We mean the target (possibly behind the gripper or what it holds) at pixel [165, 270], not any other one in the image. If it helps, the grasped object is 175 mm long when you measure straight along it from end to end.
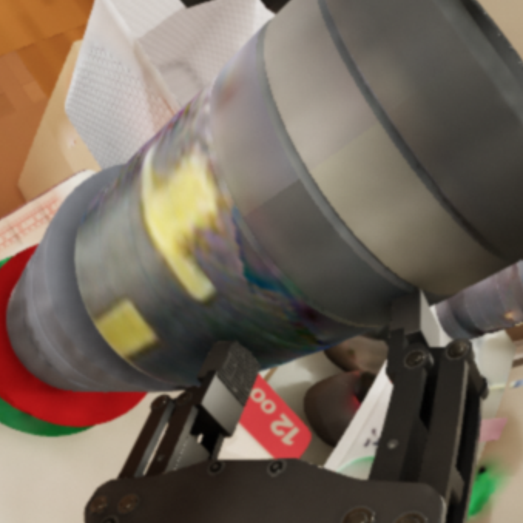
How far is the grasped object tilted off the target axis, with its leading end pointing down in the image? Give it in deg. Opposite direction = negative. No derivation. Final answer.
7
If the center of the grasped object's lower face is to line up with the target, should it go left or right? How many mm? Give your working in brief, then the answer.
Leading end at (181, 273), target at (165, 270)
Gap along the axis ≈ 15.5 mm
Pushed straight on, it lands at (168, 281)
Its miss has a component of 3.4 px right
Scale that way ≈ 1.78 px/mm
Offset = 3.4 / 1.78 = 1.9 mm
Answer: left, 1.9 mm
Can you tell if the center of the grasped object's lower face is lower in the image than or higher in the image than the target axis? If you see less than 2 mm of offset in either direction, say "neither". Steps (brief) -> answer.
Leading end at (181, 273), target at (165, 270)
Gap along the axis ≈ 15.5 mm
Pushed straight on, it lands at (168, 281)
Its miss has a component of 10.2 px down in the image
Scale that way ≈ 1.82 px/mm
Offset = 10.2 / 1.82 = 5.6 mm
Answer: lower
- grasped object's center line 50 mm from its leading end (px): (246, 234)
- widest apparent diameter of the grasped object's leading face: 227 px
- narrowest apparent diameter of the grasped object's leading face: 178 px
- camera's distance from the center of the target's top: 25.8 cm
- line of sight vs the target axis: 28°
